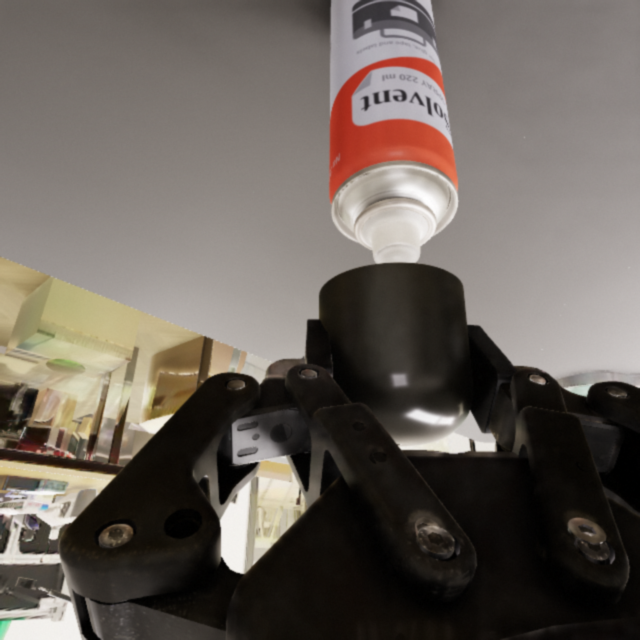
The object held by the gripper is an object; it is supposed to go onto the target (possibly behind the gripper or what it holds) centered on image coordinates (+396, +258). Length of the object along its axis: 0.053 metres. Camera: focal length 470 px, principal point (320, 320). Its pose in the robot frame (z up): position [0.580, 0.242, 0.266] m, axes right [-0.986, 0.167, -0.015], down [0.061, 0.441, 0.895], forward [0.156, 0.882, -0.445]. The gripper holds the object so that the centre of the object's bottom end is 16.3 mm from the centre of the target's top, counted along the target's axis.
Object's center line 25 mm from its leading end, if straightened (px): (393, 359)
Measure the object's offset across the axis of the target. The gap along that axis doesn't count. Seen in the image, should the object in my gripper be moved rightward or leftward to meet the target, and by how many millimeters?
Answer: Rightward, 3.5 mm
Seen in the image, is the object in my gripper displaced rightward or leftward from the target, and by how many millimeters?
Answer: Leftward, 3.5 mm
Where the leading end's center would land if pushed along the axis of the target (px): (387, 258)
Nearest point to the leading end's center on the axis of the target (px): (399, 295)
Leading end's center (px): (389, 295)
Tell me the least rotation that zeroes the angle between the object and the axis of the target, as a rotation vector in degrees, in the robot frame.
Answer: [5, -1, 0]
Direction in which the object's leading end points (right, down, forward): [0.01, -0.93, 0.37]
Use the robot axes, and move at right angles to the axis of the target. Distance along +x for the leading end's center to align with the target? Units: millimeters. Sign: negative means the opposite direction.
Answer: -3.5
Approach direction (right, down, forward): [0.02, -0.90, 0.45]
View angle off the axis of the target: 56.4°
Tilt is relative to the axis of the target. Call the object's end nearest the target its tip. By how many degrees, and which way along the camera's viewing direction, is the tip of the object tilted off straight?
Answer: 4.9° toward the camera
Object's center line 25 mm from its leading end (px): (392, 361)
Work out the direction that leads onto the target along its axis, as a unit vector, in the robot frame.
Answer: [0.00, 0.00, -1.00]
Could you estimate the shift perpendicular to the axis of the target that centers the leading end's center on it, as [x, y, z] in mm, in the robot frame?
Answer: [-3.5, 0.2, 0.0]
